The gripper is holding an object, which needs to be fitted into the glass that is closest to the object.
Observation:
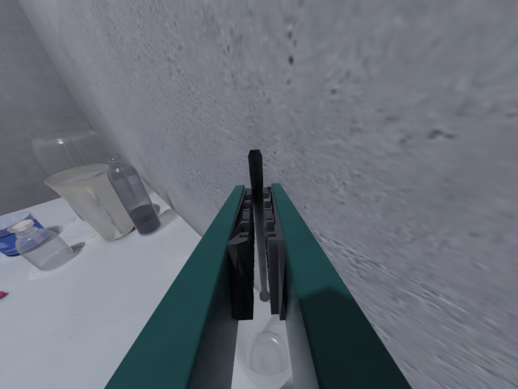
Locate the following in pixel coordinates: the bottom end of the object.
[265, 301]
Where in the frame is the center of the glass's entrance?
[267, 325]
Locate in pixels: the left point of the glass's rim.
[232, 326]
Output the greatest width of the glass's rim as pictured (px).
86
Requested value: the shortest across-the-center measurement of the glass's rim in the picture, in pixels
71
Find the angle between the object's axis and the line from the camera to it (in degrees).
23
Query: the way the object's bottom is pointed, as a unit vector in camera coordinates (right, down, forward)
[0.05, 0.82, 0.57]
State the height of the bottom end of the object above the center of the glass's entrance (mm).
33.3
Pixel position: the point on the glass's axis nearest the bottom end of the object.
[266, 308]
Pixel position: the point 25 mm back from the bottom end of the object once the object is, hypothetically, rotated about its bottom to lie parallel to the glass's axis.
[264, 285]
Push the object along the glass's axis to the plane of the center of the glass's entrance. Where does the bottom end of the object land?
[266, 318]
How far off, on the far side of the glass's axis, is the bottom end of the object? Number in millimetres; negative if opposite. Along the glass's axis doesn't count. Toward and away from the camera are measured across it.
5.5
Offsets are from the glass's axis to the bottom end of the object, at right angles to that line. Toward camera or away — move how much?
5.5 mm toward the camera.
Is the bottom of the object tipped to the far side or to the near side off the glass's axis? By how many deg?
2° to the far side
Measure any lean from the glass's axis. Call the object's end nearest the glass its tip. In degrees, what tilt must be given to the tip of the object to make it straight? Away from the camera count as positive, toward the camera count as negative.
-2°
